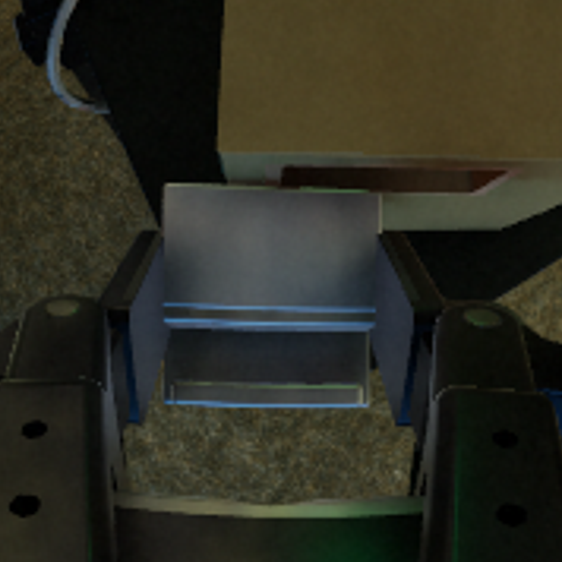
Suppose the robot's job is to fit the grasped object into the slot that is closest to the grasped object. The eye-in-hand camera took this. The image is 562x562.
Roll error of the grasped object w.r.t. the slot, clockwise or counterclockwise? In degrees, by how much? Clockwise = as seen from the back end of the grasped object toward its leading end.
clockwise, 1°

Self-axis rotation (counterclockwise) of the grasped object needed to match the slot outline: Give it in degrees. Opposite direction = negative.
1

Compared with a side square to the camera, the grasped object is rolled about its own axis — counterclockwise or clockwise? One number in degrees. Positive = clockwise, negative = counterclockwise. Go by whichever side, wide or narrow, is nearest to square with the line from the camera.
2

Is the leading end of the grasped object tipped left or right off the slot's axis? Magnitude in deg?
0°

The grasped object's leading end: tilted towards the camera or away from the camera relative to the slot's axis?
away

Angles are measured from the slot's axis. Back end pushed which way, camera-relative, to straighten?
Away from the camera.

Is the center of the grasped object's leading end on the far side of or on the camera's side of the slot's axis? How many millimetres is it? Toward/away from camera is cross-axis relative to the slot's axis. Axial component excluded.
Unclear from this view: probably between 1 mm to the far side and 12 mm to the far side. A closer look or another angle would help.
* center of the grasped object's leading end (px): (271, 201)
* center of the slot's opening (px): (389, 181)
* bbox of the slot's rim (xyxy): [278, 165, 509, 193]
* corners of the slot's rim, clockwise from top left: (283, 165), (509, 170), (472, 193), (278, 190)
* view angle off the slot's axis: 77°
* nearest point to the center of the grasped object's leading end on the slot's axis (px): (390, 195)
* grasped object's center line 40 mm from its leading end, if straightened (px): (269, 394)
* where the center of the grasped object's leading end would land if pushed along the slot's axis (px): (271, 187)
